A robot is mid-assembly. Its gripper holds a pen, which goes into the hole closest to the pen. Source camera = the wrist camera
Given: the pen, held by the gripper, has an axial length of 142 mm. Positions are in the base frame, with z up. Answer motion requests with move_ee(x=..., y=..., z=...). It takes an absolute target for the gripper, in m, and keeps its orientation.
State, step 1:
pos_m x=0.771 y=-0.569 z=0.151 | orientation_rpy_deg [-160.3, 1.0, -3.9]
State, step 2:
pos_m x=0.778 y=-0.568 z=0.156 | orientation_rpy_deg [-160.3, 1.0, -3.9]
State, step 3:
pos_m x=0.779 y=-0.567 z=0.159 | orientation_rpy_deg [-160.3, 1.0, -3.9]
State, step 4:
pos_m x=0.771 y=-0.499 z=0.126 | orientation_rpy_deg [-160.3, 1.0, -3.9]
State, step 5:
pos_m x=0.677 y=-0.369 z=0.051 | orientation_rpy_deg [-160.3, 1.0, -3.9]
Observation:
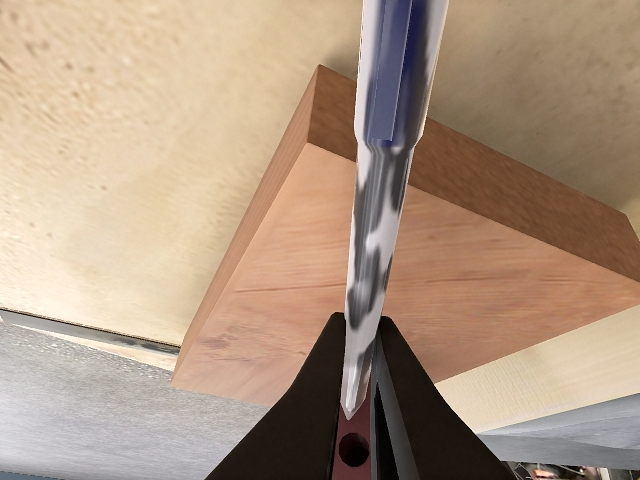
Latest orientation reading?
[-160.3, 1.0, -3.9]

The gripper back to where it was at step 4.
move_ee(x=0.771, y=-0.499, z=0.126)
